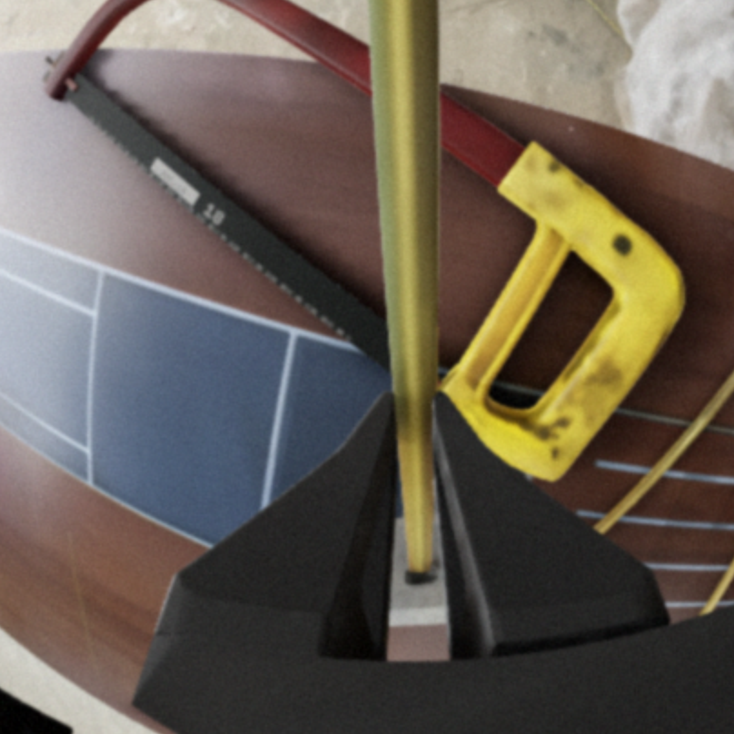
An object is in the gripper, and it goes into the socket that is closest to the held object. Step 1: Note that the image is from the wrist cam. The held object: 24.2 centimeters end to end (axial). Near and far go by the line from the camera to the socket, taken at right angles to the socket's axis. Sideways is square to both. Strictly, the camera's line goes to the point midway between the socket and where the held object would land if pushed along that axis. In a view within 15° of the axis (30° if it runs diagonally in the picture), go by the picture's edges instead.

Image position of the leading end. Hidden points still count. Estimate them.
[420, 567]
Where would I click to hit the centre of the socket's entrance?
[421, 575]
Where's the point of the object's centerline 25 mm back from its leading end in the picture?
[419, 549]
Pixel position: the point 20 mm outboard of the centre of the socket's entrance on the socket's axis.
[410, 554]
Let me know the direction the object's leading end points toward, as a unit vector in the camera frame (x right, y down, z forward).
[0.01, 0.80, 0.59]
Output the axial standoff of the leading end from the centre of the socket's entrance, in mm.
1.9
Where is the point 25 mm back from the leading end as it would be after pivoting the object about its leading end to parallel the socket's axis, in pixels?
[406, 540]
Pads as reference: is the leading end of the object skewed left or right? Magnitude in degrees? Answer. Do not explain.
0 degrees
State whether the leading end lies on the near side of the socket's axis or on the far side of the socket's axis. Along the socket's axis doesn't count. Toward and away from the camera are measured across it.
far side
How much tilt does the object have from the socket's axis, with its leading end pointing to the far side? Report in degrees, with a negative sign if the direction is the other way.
15
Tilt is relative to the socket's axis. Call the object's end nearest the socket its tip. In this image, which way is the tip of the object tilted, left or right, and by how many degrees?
Left, 7 degrees
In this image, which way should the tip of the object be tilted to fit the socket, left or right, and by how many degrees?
Right, 7 degrees
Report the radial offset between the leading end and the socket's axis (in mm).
3.3
